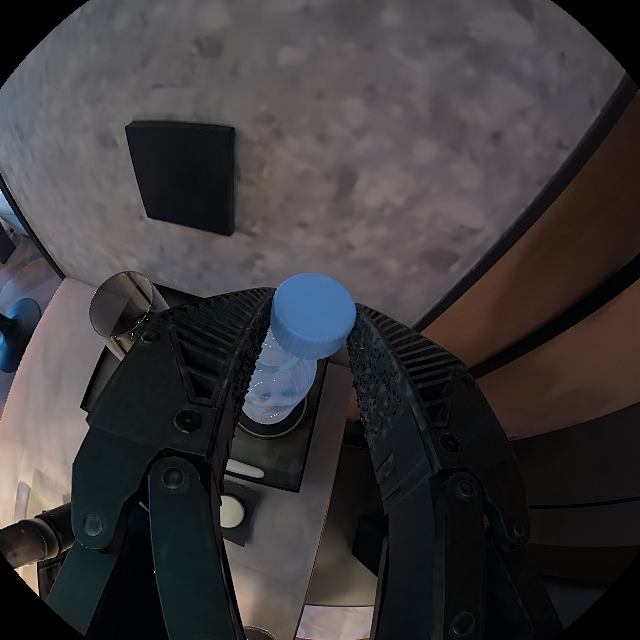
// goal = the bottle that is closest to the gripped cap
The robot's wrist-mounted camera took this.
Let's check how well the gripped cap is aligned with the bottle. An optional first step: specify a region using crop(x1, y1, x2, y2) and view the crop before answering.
crop(200, 260, 370, 430)
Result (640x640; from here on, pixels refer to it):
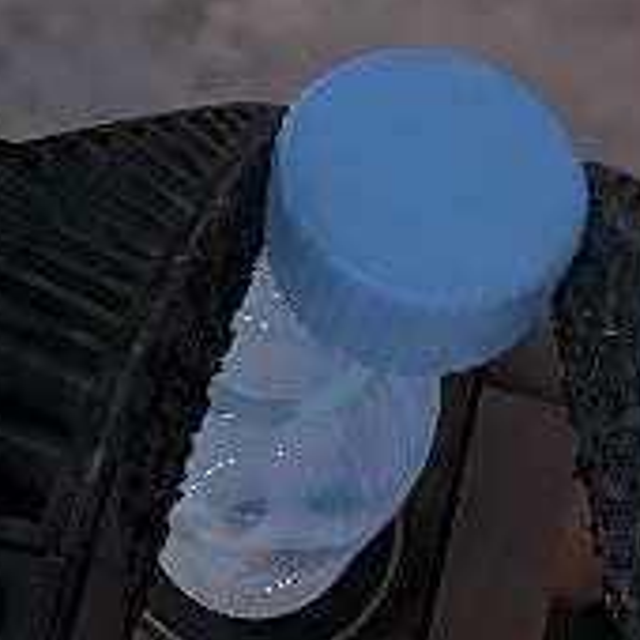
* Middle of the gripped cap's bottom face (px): x=410, y=242
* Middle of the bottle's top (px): x=277, y=284
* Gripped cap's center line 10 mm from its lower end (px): x=429, y=188
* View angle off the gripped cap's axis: 33 degrees
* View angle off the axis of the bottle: 24 degrees
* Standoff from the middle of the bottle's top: 30 mm
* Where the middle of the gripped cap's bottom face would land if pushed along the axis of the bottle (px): x=371, y=346
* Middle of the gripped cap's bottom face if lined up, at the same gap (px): x=293, y=167

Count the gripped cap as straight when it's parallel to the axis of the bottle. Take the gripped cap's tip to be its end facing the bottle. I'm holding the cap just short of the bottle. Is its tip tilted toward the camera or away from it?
Toward the camera.

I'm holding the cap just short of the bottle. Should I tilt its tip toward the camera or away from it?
Away from the camera.

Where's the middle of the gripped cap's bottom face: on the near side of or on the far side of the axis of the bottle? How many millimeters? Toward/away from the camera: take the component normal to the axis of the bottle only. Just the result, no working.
5 mm to the near side

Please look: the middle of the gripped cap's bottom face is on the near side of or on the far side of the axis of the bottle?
Near side
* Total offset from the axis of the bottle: 15 mm
